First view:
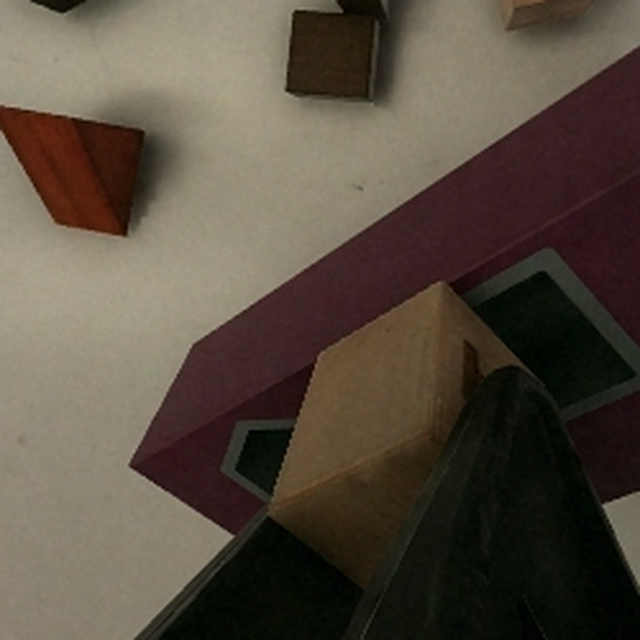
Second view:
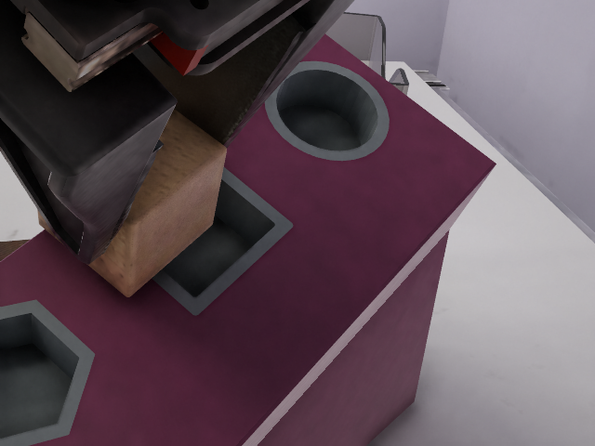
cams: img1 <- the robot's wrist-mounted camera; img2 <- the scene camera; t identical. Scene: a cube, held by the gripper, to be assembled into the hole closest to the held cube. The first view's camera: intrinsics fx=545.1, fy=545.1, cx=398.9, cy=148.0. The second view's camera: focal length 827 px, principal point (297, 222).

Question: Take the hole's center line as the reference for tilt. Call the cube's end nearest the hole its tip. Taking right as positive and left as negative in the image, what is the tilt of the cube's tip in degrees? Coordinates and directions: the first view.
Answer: 2°
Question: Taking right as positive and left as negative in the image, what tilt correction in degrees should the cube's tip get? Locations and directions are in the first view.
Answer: -2°
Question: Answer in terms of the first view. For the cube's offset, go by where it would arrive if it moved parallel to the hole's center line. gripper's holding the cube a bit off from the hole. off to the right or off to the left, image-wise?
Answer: to the left
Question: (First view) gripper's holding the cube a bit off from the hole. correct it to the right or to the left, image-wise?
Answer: to the right
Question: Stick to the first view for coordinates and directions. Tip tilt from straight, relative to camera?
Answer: 3° away from the camera.
